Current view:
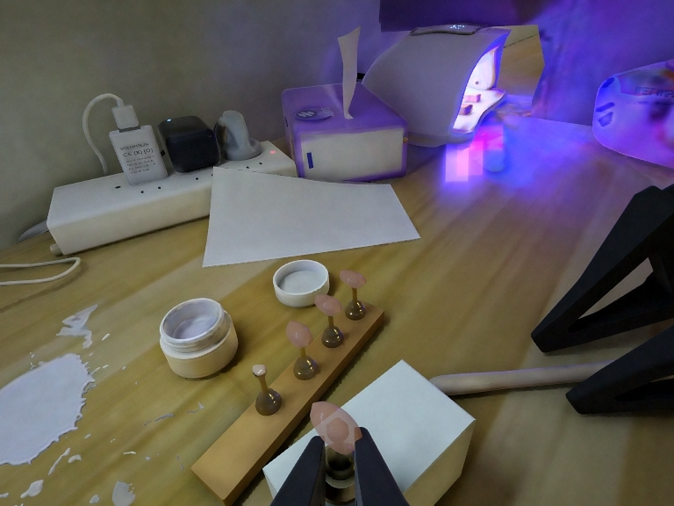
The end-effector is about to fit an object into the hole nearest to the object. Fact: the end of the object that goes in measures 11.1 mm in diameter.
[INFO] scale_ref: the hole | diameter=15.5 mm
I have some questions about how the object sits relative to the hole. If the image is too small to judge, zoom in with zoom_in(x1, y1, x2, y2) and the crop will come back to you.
zoom_in(240, 346, 400, 506)
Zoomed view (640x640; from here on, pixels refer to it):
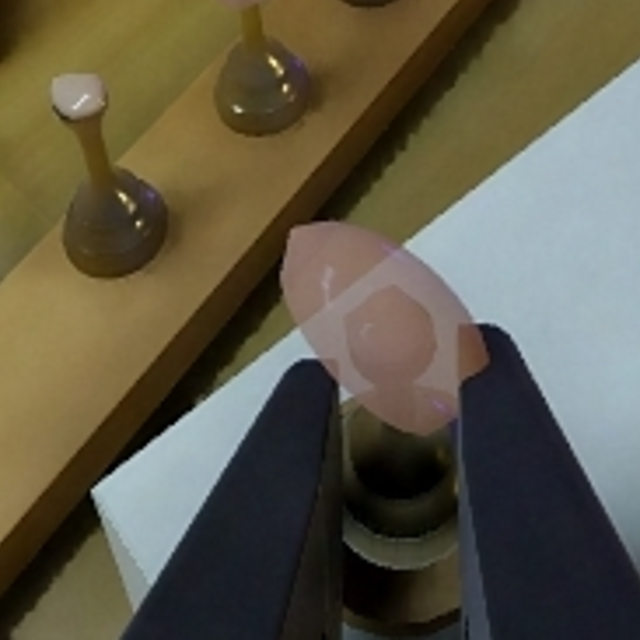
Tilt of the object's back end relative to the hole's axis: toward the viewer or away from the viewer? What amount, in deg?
5° toward
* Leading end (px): [404, 481]
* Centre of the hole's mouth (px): [401, 502]
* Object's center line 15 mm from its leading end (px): [395, 390]
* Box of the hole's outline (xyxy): [294, 396, 508, 623]
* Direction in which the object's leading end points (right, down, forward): [0.04, 0.76, 0.65]
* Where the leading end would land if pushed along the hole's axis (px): [406, 506]
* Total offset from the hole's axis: 0.4 mm
